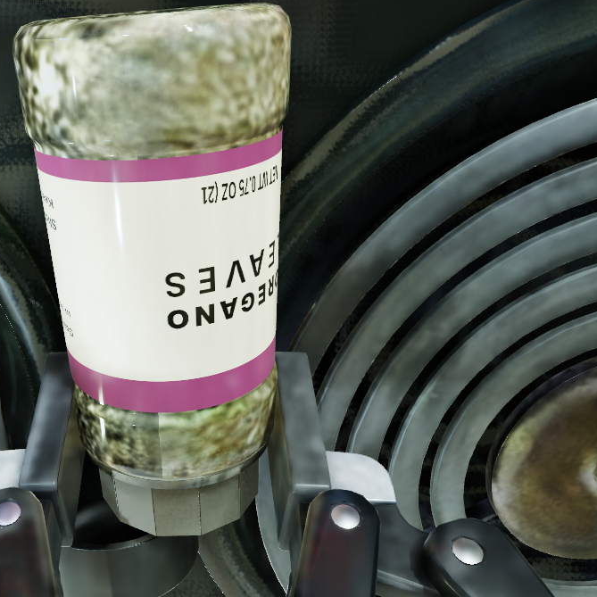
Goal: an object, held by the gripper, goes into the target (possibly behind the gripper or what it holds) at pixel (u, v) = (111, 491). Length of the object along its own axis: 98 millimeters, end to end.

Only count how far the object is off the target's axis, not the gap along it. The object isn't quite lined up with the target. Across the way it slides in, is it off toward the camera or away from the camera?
toward

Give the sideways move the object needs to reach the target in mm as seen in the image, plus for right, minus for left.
-17 mm

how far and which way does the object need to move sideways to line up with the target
17 mm left

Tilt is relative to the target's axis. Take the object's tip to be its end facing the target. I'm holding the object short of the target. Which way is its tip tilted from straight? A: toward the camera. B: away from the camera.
B
